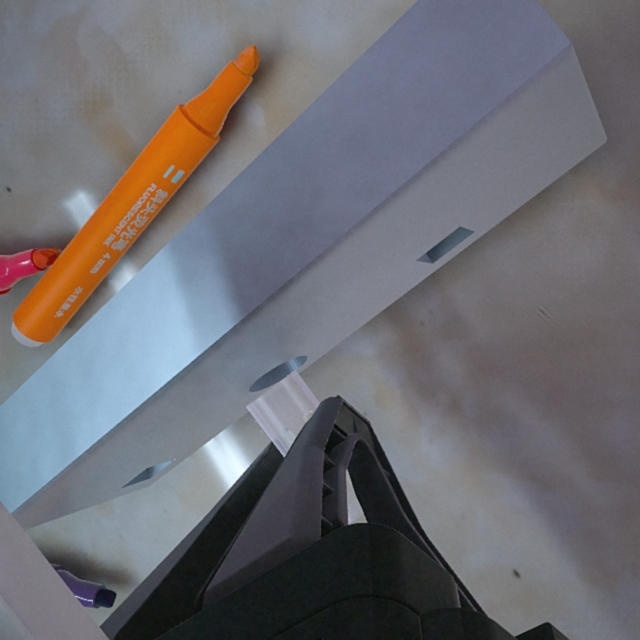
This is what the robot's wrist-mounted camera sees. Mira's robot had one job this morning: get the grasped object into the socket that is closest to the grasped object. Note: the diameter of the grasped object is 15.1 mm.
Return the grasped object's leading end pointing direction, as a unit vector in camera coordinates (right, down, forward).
[-0.60, -0.80, 0.03]

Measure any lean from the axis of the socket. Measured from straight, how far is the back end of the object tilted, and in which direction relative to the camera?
12°, away from the camera

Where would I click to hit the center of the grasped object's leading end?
(270, 388)

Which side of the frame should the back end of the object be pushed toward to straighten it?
Left

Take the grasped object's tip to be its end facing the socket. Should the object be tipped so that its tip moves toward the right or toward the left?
Its tip should move toward the right.

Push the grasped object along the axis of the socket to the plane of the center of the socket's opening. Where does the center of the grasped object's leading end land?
(266, 380)

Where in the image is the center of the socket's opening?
(278, 374)

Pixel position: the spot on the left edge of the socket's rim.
(249, 391)

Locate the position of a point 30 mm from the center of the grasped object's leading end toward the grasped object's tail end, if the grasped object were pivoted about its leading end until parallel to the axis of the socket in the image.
(333, 496)

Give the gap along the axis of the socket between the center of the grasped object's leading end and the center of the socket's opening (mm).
2.4 mm
